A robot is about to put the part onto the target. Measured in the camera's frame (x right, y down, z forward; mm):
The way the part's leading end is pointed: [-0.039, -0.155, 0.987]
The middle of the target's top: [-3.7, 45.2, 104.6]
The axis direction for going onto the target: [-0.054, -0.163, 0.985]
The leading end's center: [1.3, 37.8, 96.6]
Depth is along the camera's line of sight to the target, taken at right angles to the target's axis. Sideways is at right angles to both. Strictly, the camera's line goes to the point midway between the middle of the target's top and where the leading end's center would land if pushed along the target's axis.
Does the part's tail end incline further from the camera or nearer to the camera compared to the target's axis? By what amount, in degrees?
0.5° nearer
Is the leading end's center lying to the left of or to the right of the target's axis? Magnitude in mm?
5.2 mm right
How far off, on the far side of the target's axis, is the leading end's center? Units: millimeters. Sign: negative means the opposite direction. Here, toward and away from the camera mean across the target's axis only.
-8.3
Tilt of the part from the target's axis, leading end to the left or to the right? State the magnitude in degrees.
0.8° right
